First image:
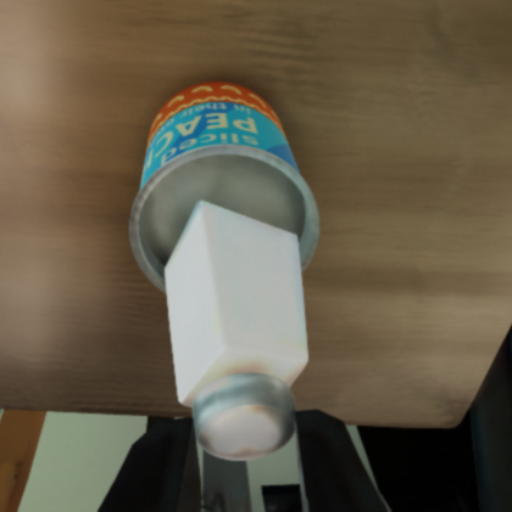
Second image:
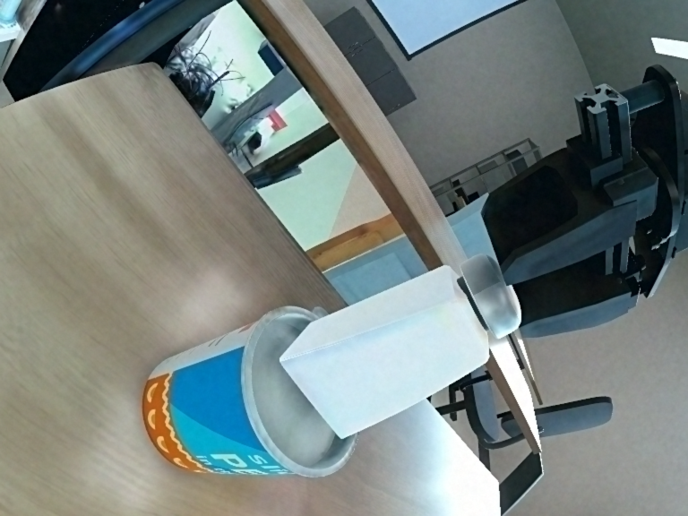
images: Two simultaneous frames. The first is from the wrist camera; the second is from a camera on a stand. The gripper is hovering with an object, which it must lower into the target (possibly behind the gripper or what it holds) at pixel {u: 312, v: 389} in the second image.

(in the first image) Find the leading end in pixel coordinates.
(228, 251)
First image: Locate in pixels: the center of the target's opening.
(226, 234)
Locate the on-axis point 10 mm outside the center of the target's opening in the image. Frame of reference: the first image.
(227, 250)
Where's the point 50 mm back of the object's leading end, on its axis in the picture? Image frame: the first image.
(242, 364)
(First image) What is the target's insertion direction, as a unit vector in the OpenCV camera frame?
[-0.11, -0.53, 0.84]
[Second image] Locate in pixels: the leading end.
(323, 376)
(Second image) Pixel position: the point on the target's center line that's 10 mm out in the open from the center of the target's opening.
(333, 383)
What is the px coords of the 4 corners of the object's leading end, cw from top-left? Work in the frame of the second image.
(309, 318), (359, 388), (340, 440), (276, 361)
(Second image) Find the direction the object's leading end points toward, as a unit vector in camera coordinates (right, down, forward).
[-0.80, 0.48, 0.34]
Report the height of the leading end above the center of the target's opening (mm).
5.3 mm
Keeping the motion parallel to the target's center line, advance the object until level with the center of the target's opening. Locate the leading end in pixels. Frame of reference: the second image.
(312, 379)
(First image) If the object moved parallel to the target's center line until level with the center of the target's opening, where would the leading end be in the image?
(228, 243)
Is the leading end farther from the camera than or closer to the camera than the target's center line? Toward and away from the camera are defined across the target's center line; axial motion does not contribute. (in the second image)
Farther
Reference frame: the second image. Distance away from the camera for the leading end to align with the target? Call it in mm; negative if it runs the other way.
-1.6
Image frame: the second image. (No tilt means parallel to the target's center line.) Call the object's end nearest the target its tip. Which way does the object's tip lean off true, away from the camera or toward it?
Toward
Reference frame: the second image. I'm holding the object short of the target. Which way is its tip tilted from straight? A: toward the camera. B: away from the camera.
A
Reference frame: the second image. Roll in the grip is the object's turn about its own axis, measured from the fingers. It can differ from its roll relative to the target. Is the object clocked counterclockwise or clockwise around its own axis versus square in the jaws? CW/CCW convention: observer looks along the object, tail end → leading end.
Clockwise
